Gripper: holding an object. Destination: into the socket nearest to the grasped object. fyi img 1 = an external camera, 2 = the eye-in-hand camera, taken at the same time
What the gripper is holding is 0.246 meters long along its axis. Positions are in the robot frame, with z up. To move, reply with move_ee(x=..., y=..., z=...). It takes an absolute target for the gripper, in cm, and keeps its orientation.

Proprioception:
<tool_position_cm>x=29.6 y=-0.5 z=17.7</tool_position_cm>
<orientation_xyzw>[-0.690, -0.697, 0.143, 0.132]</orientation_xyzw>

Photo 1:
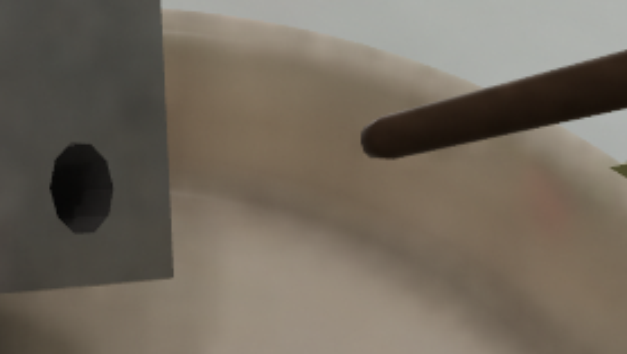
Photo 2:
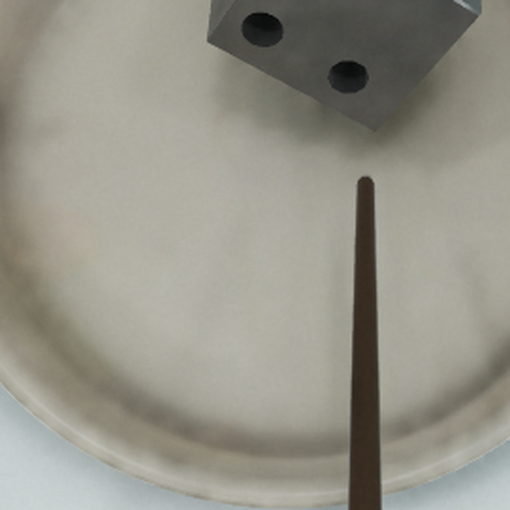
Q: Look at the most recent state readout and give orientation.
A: [-0.690, -0.697, 0.143, 0.132]

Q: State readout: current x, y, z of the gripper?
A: x=29.6 y=-0.5 z=17.7
